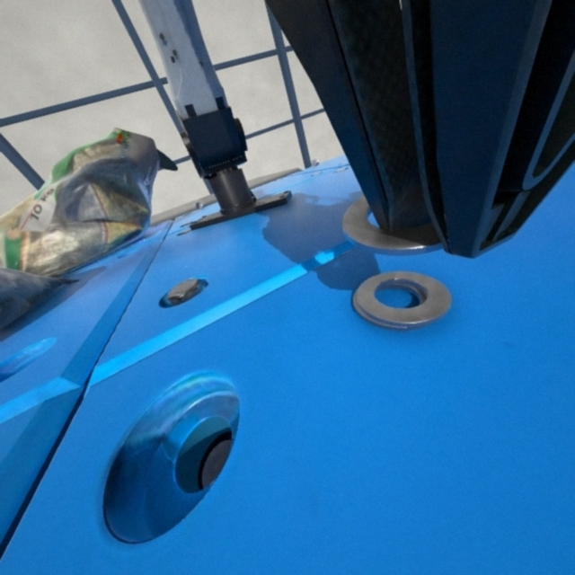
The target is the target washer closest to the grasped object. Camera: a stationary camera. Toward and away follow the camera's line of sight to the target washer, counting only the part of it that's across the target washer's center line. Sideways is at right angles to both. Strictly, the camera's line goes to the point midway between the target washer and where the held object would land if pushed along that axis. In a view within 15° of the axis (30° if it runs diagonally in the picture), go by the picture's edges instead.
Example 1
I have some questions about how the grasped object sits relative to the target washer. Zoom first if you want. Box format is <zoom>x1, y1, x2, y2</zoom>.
<zoom>285, 150, 575, 440</zoom>
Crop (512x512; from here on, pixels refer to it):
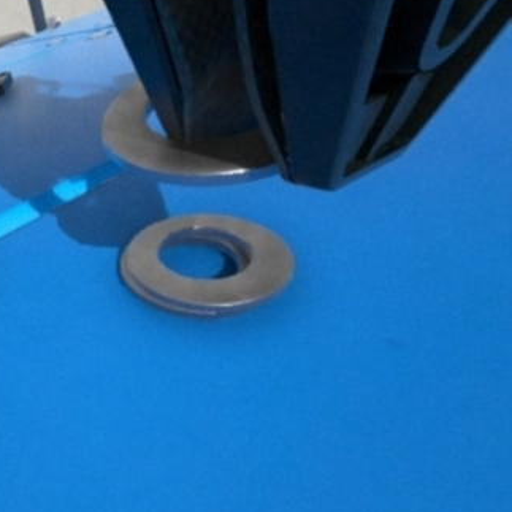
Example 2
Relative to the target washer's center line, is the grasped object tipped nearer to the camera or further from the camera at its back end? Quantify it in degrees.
Nearer, 13 deg
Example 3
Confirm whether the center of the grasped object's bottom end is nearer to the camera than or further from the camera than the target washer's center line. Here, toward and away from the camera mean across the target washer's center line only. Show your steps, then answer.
Leading end at [209, 117], target washer at [201, 250]
Gap along the axis ≈ 30.7 mm
Pushed straight on, it lands at [201, 274]
Its miss has a component of 23.9 px nearer to the camera
Scale that way ≈ 3.17 px/mm
Offset = 23.9 / 3.17 = 7.5 mm
Answer: Nearer
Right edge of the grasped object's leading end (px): [350, 102]
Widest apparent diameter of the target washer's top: 170 px
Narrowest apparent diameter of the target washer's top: 91 px
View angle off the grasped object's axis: 57 deg
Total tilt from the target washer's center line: 14 deg
